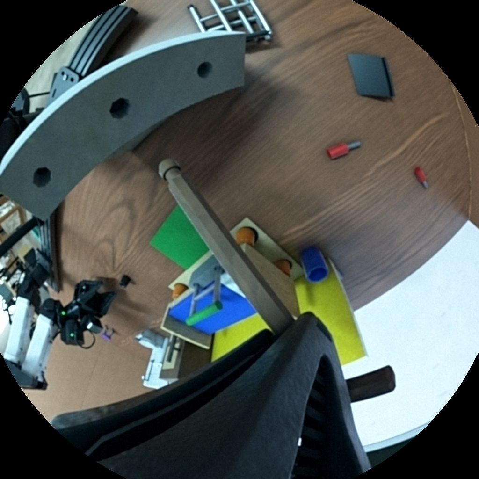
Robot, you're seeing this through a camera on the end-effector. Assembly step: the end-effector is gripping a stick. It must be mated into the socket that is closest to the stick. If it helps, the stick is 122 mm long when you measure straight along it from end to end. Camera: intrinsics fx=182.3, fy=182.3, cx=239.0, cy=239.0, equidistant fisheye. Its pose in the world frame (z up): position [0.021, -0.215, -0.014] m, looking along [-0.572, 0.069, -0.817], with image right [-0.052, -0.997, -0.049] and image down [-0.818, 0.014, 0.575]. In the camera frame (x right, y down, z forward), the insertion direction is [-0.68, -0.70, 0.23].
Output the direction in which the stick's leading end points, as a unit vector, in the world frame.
[0.60, 0.59, -0.54]
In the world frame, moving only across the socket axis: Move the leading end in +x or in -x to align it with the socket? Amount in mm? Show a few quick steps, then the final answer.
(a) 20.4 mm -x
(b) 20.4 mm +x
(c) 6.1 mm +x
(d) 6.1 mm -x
Move right ≈ 2.8 mm, along [0.37, -0.72, -0.58]
Move down in the image ≈ -6.3 mm, along [-0.80, 0.07, -0.60]
x: 2.8 × 0.37 + -6.3 × -0.8 = 6.1 mm
=> c
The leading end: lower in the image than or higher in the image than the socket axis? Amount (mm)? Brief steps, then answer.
Leading end at (165,164), socket at (120,108)
Gap along the axis ≈ 66.2 mm
Pushed straight in, it lands at (120,118)
Its miss has a component of 8.2 px down in the image
Scale that way ≈ 1.3 px/mm
Offset = 8.2 / 1.3 = 6.3 mm
=> Lower, 6.3 mm
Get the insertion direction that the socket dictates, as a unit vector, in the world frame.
[0.47, 0.69, -0.55]
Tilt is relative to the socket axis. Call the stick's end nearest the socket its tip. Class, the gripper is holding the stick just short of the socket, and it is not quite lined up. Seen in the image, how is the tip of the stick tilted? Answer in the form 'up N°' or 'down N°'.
up 6°
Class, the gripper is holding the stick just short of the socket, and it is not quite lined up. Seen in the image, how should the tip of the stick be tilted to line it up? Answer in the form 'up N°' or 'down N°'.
down 6°
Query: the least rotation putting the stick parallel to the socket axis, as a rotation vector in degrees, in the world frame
[3, 4, 7]
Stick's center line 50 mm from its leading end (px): (240,270)
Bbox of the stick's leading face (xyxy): [157, 157, 173, 170]
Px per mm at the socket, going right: 1.6
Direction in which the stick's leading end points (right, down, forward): [-0.60, -0.79, 0.14]
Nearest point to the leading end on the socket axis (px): (166,149)
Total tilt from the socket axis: 9°
